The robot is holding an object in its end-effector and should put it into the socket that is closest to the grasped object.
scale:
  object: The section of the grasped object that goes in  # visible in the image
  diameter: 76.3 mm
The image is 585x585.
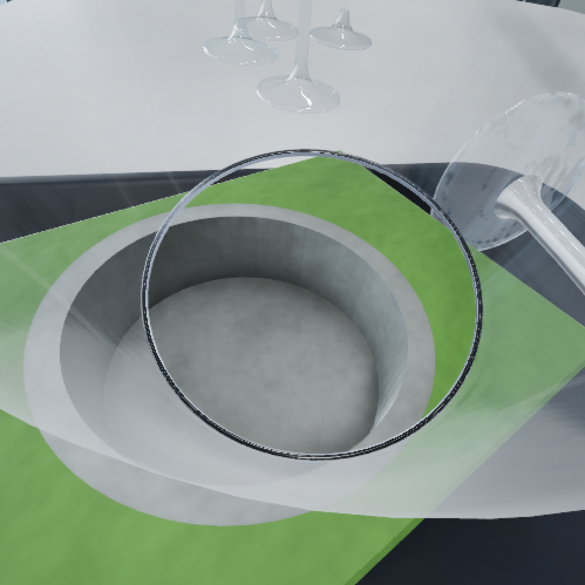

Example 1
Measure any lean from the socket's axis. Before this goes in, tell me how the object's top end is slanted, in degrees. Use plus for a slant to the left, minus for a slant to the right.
+2.4°
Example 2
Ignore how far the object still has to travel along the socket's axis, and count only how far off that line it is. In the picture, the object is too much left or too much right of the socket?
Too much right
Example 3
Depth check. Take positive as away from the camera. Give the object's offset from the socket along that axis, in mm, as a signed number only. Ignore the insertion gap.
-1
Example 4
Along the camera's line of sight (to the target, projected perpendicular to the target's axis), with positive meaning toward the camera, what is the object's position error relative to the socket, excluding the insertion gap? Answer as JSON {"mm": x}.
{"mm": 1}
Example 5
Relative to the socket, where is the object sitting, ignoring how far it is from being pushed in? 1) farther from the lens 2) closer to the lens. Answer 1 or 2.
2
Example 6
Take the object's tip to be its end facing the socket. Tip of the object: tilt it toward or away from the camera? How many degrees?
Toward, 17.7°
